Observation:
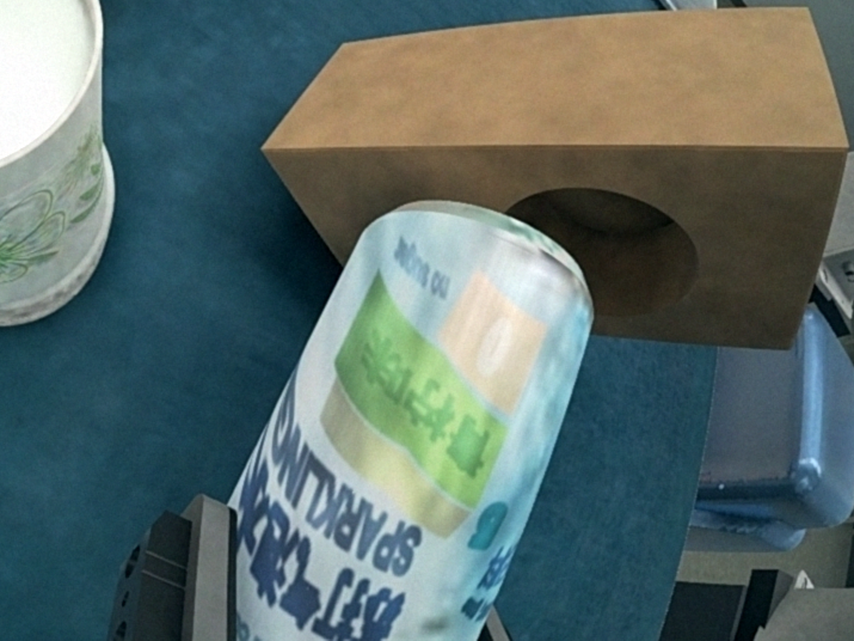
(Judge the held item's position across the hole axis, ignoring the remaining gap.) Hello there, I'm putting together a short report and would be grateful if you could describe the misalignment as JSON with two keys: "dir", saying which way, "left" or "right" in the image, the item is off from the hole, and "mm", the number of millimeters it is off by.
{"dir": "left", "mm": 26.2}
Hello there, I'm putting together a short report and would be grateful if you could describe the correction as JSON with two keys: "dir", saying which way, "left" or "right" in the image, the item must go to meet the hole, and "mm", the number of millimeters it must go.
{"dir": "right", "mm": 26.2}
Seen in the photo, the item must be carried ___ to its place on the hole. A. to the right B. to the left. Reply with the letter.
A
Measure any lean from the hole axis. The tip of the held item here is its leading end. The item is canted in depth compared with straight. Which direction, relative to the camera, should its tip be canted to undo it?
Away from the camera
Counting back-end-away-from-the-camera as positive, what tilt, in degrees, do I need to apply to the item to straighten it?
-7.2 degrees
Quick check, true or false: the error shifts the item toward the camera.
True
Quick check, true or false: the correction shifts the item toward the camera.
False
